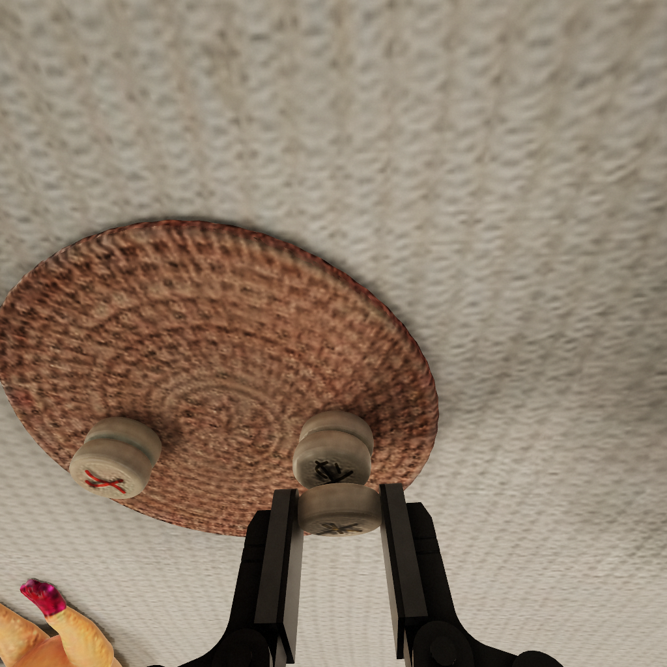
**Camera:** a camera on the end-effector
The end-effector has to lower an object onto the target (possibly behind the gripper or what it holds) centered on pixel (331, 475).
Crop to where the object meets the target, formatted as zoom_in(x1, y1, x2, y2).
zoom_in(250, 390, 430, 570)
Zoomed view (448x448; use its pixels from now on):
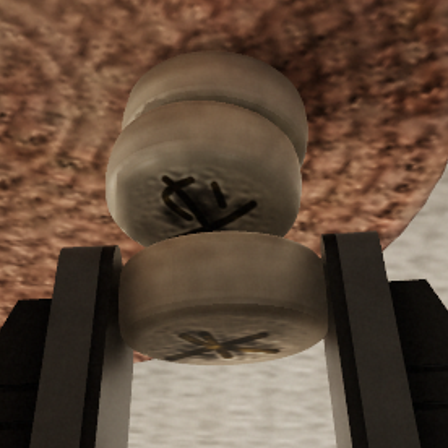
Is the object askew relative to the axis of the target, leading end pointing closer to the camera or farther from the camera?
closer
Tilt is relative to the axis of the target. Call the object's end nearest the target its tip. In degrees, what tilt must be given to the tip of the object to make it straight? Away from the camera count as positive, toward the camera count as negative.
+12.7°
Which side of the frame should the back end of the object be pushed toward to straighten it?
Left
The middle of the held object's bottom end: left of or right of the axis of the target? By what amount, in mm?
right, 3.0 mm
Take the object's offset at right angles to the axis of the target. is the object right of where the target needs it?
yes
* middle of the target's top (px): (201, 212)
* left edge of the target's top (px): (105, 206)
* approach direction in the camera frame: [0.05, -0.59, 0.80]
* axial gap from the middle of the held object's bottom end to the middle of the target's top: 7.1 mm
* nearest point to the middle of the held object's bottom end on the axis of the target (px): (198, 261)
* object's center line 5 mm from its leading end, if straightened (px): (220, 302)
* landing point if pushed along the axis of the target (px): (224, 215)
